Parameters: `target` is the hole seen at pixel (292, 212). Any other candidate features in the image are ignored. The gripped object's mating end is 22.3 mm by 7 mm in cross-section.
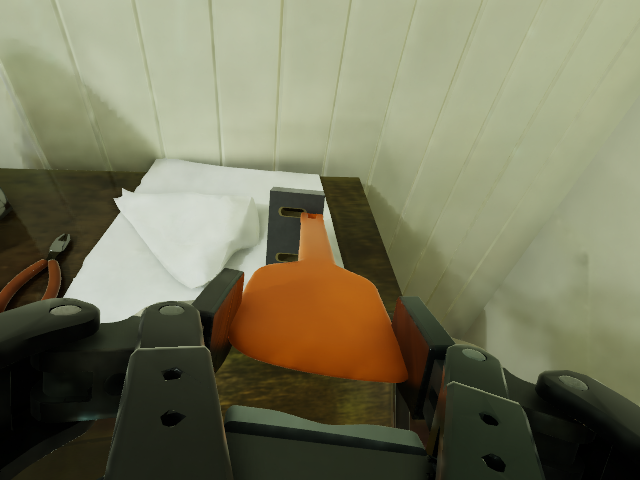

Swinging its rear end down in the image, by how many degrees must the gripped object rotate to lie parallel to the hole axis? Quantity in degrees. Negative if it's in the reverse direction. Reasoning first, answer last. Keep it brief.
Leading end at [312, 216]
50 mm back along its center line: [312, 226]
If it were straight, that would be at [312, 227]
The difference has a component of 0.8 px up in the image
At about 1.15 px/mm, that's 0.8 / 1.15 = 0.7 mm
Its rear end leans asin(0.7 / 50) = 1° that way, so its leading end points down in the image
Final answer: 1
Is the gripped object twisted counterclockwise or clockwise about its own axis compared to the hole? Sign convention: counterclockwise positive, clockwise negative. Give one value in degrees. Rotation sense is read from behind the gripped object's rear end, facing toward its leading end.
-1
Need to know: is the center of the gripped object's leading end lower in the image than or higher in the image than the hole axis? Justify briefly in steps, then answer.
Leading end at [312, 216], hole at [292, 212]
Gap along the axis ≈ 1.6 mm
Pushed straight in, it lands at [312, 215]
Its miss has a component of 3.5 px down in the image
Scale that way ≈ 1.0 px/mm
Offset = 3.5 / 1.0 = 3.5 mm
Final answer: lower
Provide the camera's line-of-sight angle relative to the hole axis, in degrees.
10°
